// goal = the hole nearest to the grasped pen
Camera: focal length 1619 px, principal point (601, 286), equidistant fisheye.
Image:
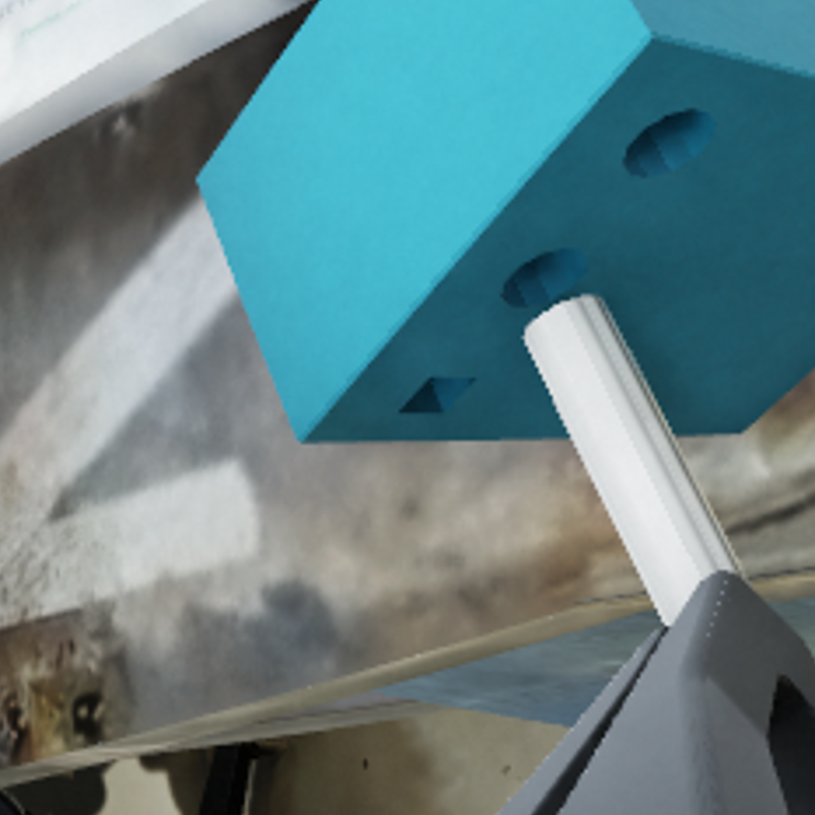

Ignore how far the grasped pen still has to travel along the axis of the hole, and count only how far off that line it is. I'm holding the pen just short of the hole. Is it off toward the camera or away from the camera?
It's off away from the camera.
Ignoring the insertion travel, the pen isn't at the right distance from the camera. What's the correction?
Bring it closer to the camera.
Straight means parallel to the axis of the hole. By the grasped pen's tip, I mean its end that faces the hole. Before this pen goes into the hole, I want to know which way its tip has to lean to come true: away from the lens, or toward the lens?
Away from the lens
